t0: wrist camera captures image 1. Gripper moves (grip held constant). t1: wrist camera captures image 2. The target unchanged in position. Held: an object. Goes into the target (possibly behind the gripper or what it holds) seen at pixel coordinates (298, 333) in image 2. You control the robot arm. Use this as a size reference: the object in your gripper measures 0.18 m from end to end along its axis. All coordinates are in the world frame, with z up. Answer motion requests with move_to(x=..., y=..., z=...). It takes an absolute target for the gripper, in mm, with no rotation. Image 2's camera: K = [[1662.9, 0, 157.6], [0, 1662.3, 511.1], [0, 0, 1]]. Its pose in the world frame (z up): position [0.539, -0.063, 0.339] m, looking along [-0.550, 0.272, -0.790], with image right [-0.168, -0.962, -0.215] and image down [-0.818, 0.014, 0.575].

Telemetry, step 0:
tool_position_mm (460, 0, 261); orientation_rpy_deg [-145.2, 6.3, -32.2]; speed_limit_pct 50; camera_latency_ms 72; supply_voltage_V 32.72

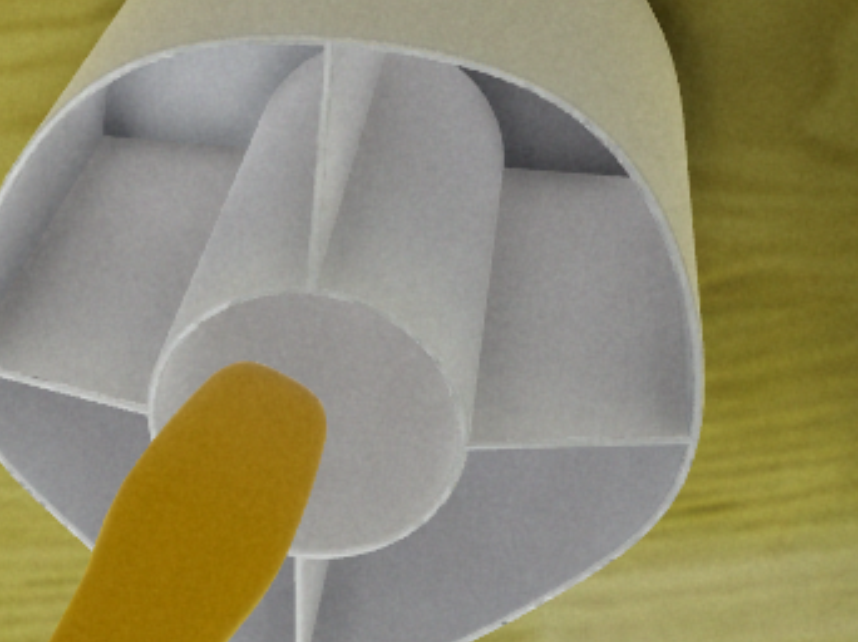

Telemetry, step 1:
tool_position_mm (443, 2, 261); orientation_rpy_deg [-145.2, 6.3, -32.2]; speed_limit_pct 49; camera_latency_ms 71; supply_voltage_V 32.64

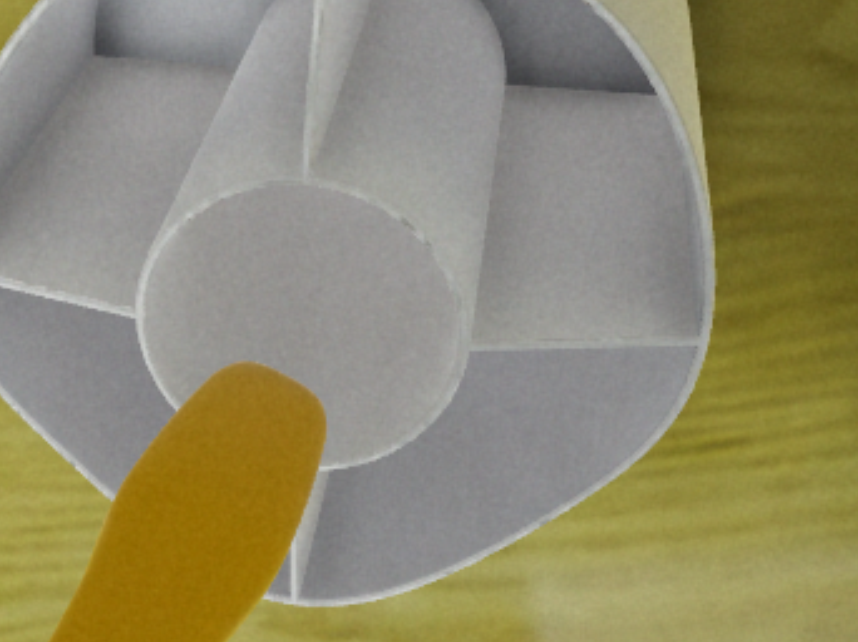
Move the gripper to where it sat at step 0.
move_to(x=460, y=0, z=261)

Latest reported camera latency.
71 ms
